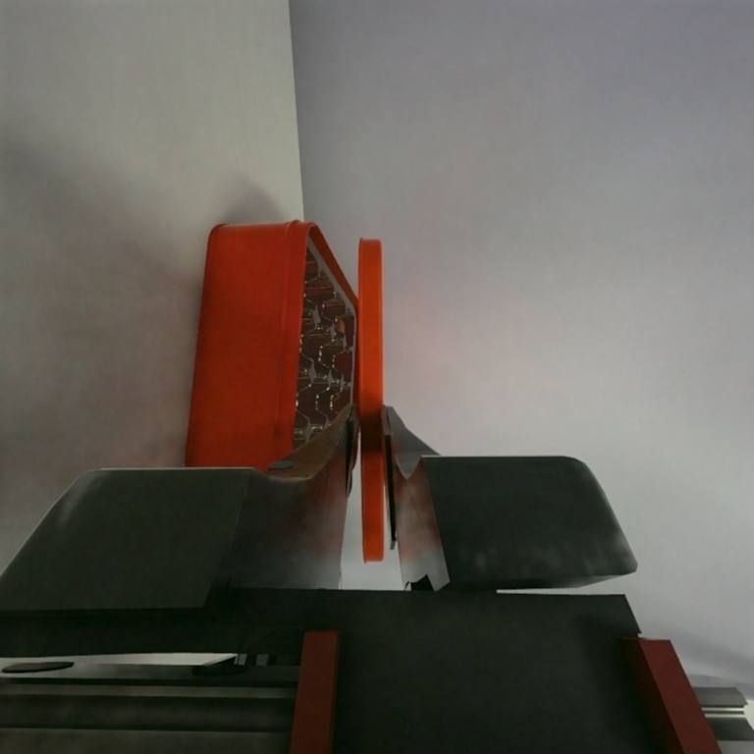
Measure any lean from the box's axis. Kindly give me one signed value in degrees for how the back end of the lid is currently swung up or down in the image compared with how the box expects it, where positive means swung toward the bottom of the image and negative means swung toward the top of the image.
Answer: -2°
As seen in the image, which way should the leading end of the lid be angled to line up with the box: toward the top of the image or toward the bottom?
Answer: top
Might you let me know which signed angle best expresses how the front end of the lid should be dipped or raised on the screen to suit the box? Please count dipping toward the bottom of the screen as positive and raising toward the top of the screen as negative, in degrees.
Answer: -2°
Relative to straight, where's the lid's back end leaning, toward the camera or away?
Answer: It's leaning away from the camera.
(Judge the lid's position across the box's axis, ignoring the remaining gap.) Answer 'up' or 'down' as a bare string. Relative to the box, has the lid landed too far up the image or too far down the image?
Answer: down
